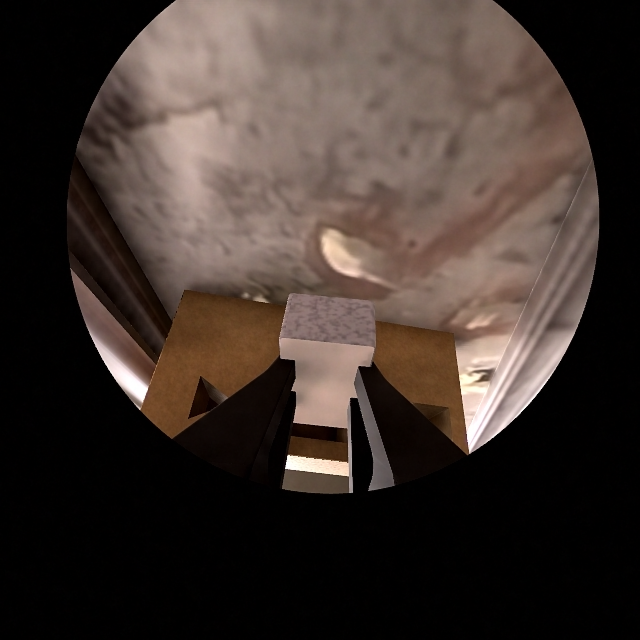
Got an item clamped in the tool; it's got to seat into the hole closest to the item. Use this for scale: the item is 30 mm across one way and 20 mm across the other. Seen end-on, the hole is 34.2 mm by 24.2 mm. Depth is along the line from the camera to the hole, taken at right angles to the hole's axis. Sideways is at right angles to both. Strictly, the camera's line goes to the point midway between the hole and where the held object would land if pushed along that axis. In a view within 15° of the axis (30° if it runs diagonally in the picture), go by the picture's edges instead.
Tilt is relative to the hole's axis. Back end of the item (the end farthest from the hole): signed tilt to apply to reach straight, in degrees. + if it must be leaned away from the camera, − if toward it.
-8°

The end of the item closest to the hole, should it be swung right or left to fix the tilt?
It should be swung left.
